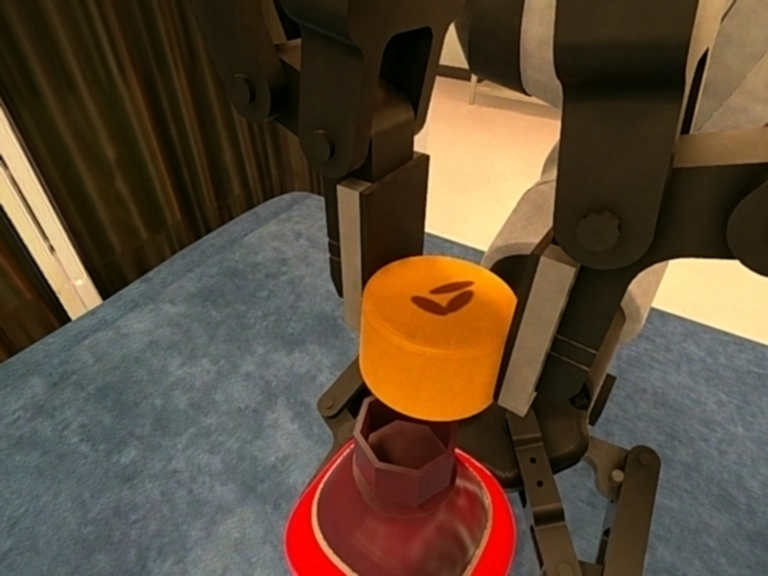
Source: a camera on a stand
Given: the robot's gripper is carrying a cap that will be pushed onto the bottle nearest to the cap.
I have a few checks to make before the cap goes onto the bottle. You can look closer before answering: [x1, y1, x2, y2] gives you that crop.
[260, 250, 550, 540]
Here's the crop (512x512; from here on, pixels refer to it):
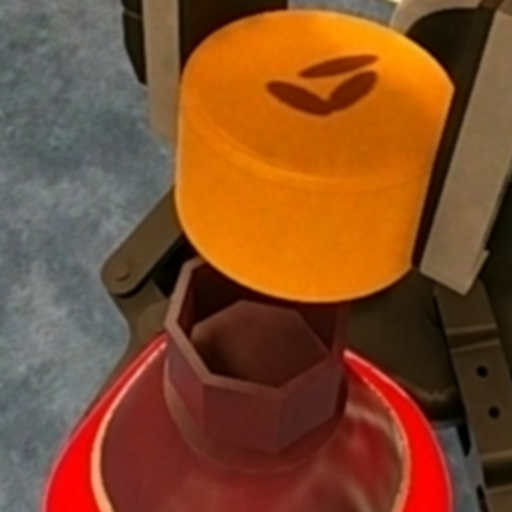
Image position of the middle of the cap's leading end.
(302, 198)
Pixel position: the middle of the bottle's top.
(259, 309)
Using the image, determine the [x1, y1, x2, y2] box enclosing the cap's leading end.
[175, 115, 430, 304]
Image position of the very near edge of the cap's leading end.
(296, 302)
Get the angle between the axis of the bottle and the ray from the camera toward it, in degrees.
33 degrees
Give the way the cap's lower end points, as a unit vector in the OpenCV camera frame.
[-0.05, 0.80, 0.60]
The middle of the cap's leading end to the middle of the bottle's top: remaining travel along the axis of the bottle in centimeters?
1.87 cm
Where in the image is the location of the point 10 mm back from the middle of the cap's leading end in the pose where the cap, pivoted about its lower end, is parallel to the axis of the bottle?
(308, 139)
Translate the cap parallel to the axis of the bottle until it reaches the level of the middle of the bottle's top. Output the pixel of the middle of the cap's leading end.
(292, 290)
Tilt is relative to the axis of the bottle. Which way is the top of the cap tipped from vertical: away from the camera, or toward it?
away
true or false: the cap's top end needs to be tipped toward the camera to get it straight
true
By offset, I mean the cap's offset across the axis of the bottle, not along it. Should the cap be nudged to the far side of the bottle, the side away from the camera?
No
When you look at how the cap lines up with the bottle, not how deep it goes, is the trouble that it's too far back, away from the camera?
Yes
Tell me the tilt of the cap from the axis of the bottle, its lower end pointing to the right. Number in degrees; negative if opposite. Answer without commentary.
-2
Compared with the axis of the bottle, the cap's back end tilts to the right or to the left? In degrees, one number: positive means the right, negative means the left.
+2
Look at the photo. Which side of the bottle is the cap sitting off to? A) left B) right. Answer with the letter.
B
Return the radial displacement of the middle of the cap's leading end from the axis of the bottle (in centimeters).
0.55 cm
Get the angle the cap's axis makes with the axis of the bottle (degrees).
4 degrees
